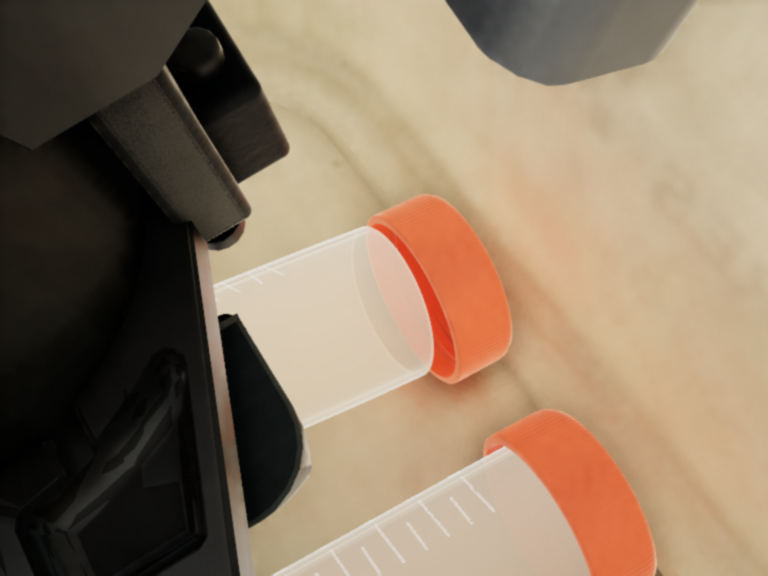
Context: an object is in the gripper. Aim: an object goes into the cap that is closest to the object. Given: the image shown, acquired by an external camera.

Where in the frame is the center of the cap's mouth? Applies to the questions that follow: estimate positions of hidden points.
(410, 301)
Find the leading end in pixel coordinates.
(390, 302)
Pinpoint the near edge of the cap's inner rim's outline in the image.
(434, 289)
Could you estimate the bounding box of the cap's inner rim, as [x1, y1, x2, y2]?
[368, 224, 455, 378]
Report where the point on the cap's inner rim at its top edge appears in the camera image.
(372, 224)
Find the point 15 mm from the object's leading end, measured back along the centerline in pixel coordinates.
(319, 331)
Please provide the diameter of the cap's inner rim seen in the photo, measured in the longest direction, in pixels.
170
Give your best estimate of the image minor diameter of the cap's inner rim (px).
48
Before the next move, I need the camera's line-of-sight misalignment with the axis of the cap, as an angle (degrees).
73.7
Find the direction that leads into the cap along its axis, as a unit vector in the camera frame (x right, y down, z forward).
[0.87, -0.42, 0.27]
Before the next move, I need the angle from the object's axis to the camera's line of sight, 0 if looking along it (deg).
68.1
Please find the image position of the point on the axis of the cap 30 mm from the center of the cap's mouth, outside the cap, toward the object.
(267, 372)
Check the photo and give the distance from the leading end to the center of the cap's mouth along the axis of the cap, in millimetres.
4.1
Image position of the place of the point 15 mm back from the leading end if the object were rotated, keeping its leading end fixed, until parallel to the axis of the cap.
(319, 337)
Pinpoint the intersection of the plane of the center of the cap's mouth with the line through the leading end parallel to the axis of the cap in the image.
(409, 292)
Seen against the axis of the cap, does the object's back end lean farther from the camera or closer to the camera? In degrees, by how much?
6.5° closer
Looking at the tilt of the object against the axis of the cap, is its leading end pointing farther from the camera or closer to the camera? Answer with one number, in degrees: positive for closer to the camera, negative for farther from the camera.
-6.5
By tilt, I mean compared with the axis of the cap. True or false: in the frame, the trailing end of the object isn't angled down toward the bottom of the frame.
True
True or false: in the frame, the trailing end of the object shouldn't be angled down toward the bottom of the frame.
False
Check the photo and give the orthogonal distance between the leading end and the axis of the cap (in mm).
2.3
